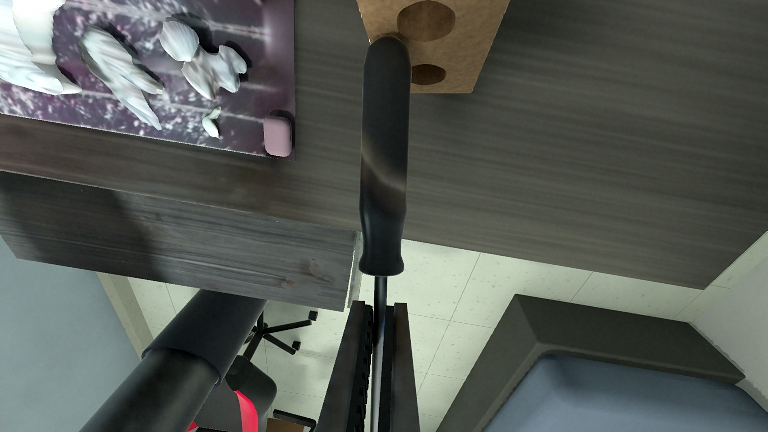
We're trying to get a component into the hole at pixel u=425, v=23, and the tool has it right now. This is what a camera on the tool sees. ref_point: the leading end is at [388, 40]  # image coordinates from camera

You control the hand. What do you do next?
Shift the component 12.9 mm to the right and 9.5 mm nearer to the camera. Then slide it straight in.
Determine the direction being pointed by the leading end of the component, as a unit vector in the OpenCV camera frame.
[0.03, -1.00, -0.04]
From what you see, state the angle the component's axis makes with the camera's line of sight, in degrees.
59
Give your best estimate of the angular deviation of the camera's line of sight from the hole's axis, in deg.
56
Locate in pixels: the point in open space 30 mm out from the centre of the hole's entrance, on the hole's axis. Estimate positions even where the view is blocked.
[419, 112]
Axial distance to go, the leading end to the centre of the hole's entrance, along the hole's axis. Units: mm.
0.4 mm
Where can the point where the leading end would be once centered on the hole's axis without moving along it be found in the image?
[425, 24]
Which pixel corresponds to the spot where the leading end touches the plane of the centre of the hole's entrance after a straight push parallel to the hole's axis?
[388, 39]
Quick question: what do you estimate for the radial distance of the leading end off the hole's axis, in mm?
16.0
